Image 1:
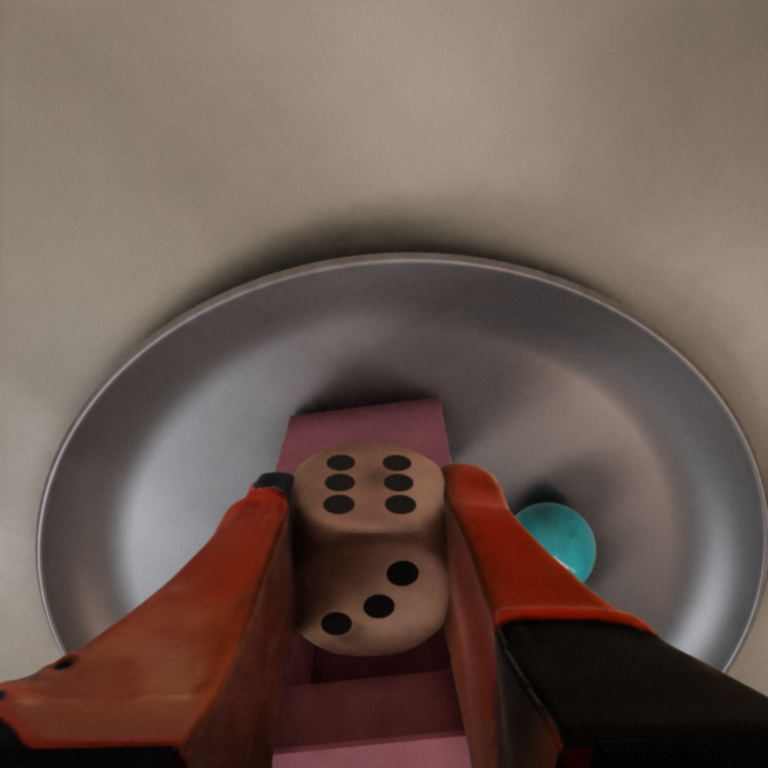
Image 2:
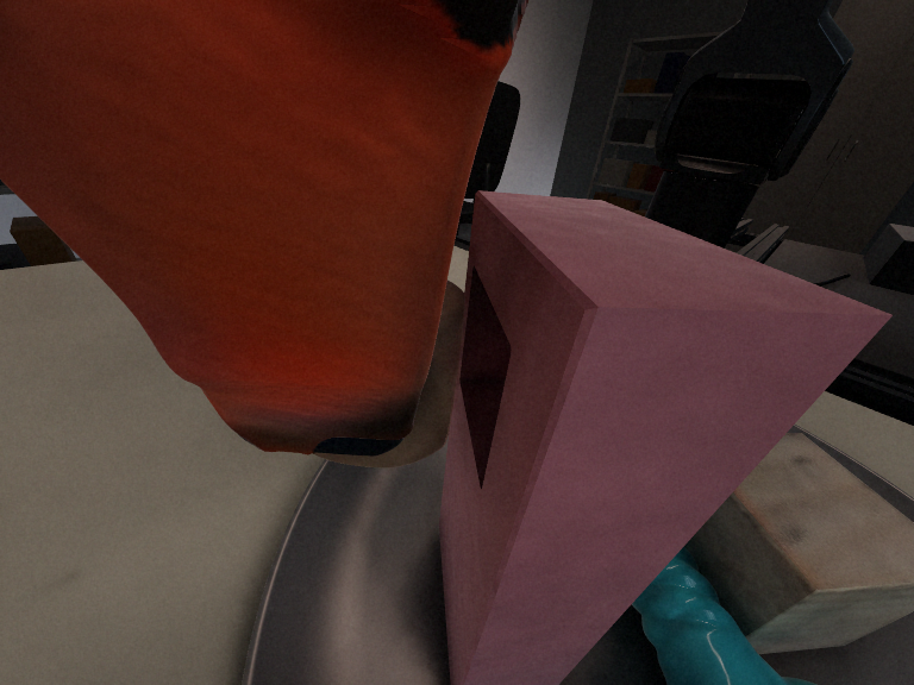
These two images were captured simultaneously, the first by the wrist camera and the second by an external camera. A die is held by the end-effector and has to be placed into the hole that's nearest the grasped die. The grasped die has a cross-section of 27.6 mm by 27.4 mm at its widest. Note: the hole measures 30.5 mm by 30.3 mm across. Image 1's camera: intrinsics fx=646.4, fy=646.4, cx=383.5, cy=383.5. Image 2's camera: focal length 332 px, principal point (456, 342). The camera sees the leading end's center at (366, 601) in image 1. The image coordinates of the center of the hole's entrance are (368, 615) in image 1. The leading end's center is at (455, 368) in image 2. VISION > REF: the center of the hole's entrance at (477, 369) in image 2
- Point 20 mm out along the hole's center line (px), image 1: (352, 536)
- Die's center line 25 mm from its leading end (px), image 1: (368, 499)
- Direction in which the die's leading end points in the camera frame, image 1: [-0.03, 0.89, 0.45]
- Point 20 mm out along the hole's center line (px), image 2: (367, 370)
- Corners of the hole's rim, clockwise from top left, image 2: (473, 263), (512, 348), (481, 492), (459, 380)
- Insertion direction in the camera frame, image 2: [0.99, 0.01, 0.15]
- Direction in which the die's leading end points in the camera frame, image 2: [0.99, 0.13, 0.03]
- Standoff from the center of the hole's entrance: 4 mm
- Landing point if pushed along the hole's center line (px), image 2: (476, 367)
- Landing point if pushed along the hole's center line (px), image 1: (369, 616)
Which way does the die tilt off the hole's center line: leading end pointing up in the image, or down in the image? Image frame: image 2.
Down
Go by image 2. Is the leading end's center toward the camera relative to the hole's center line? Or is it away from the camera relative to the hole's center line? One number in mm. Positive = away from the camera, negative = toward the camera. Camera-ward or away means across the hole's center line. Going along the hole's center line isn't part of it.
0
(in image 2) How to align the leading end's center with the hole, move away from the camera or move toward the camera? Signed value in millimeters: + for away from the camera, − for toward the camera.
0
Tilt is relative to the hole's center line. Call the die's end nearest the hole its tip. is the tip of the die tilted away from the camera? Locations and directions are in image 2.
no
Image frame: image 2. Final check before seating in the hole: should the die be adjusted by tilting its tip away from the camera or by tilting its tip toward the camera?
It should be adjusted by tilting its tip 6° away from the camera.
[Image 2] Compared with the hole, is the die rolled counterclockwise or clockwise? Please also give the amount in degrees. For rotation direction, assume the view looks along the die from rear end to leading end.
Counterclockwise, 1 degree
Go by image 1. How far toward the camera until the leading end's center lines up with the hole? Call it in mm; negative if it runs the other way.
0
